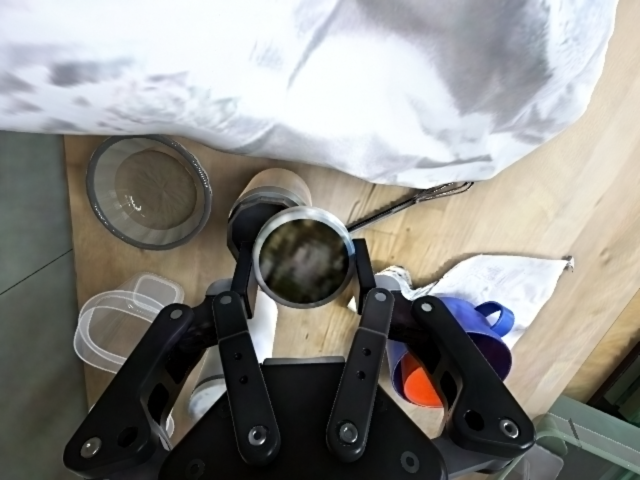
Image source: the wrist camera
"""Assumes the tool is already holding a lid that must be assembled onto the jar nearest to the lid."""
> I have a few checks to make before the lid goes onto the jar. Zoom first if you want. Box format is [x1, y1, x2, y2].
[130, 110, 420, 400]
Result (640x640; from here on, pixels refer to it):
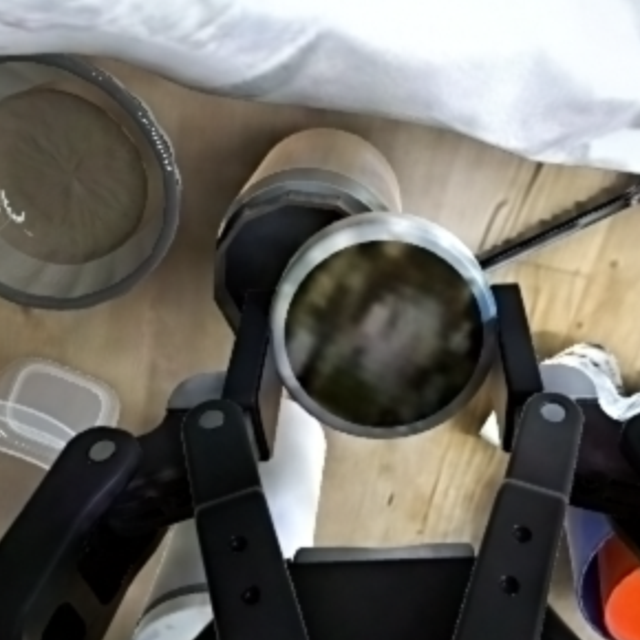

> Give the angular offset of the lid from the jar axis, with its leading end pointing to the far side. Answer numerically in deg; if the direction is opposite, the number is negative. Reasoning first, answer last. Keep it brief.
Leading end at (384, 319)
10 mm back along its center line: (385, 334)
If it were straight, that would be at (384, 338)
The difference has a component of 3.8 px to the near side
At about 3.77 px/mm, that's 3.8 / 3.77 = 1.0 mm
Its rear end leans asin(1.0 / 10) = 6° that way, so its leading end points to the far side
=> +6

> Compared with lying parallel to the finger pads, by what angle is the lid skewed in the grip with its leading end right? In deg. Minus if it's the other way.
-1
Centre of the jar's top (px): (304, 286)
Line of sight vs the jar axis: 25°
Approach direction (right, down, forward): [-0.05, -0.41, 0.91]
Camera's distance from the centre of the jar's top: 18.6 cm
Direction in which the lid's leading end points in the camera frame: [-0.07, -0.32, 0.95]
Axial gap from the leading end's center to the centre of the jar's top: 15.3 mm
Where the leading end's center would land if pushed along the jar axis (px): (384, 293)
